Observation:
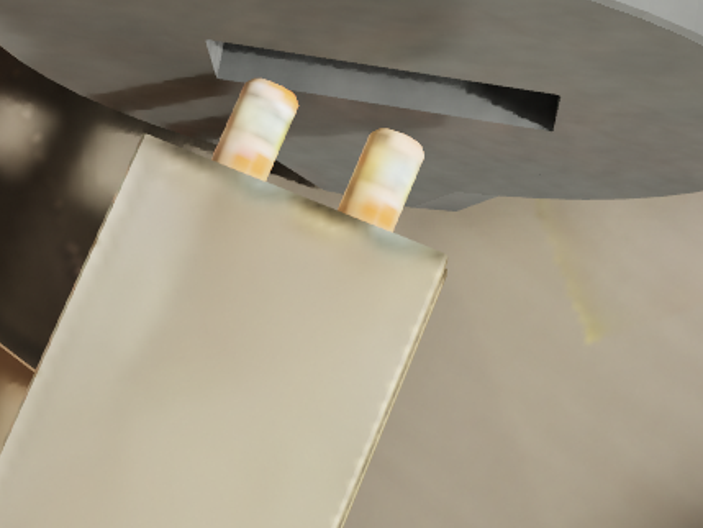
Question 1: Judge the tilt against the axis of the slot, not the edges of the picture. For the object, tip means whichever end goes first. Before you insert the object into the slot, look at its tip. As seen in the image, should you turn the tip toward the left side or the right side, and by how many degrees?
The left side, 13 degrees
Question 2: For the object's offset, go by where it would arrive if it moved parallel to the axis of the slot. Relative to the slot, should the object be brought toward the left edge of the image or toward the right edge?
It should be brought toward the right edge.
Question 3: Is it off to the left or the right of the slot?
left
